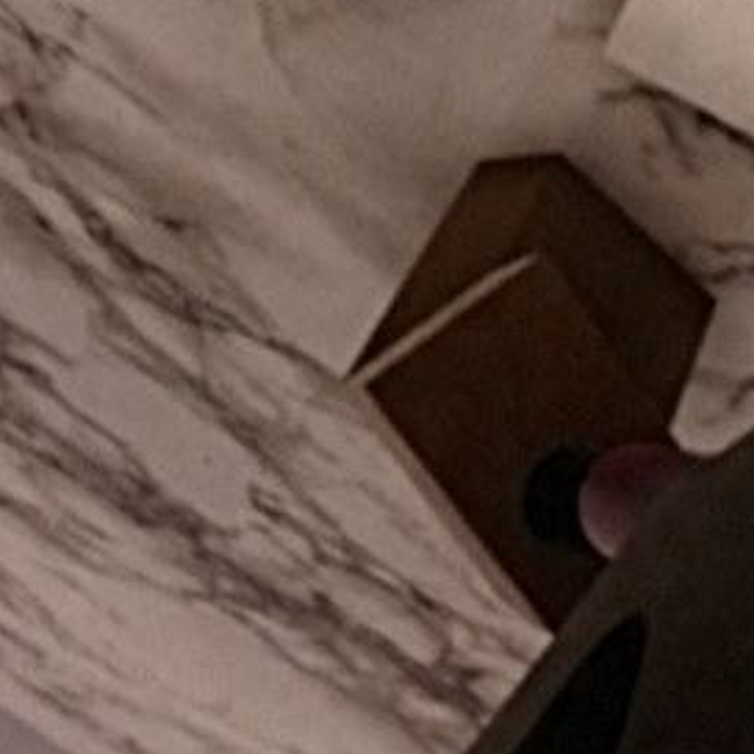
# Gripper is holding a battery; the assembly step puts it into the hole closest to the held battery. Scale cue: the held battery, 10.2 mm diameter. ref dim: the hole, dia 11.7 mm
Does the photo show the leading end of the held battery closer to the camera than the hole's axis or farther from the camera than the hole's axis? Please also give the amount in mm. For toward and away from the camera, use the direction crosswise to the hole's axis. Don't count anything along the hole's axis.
closer, 3.4 mm

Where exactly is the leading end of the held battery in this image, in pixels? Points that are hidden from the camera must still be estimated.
(632, 502)

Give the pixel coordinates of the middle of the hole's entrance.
(576, 500)

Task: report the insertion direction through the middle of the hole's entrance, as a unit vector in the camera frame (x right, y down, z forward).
[-0.34, 0.13, 0.93]

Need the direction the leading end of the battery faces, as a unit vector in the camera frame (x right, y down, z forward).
[-0.35, 0.12, 0.93]

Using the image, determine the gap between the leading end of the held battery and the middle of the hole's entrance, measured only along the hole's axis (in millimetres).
27.3 mm

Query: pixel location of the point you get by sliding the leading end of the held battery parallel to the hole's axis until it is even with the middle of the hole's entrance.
(550, 482)
